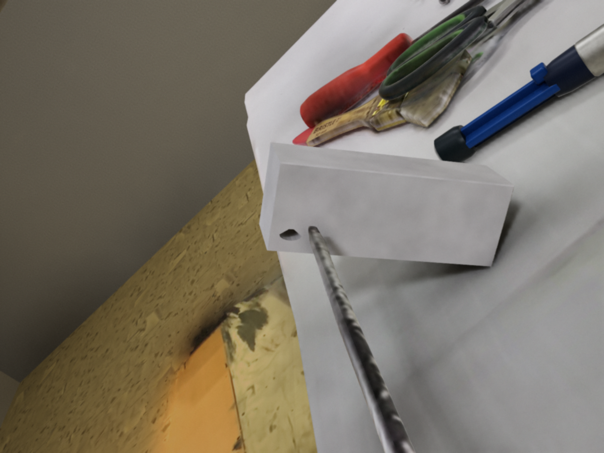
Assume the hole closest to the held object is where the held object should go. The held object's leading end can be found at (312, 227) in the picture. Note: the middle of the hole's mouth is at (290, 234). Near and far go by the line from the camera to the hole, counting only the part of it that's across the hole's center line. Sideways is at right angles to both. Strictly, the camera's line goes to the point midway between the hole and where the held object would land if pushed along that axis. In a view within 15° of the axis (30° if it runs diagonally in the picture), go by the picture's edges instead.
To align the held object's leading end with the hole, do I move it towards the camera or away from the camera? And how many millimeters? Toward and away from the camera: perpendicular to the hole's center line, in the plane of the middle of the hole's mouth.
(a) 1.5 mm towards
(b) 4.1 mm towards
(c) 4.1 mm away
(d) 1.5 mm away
c
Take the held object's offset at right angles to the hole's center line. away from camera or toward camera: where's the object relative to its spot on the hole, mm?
toward camera, 4.1 mm
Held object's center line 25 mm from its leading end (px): (323, 257)
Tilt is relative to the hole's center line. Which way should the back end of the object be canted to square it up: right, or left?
It should be canted right.
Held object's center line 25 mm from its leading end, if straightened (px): (327, 258)
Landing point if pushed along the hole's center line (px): (306, 216)
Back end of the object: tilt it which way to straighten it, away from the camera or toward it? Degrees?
Away from the camera, 2°
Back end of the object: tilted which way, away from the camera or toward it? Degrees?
Toward the camera, 2°
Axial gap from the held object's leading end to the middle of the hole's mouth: 10.2 mm
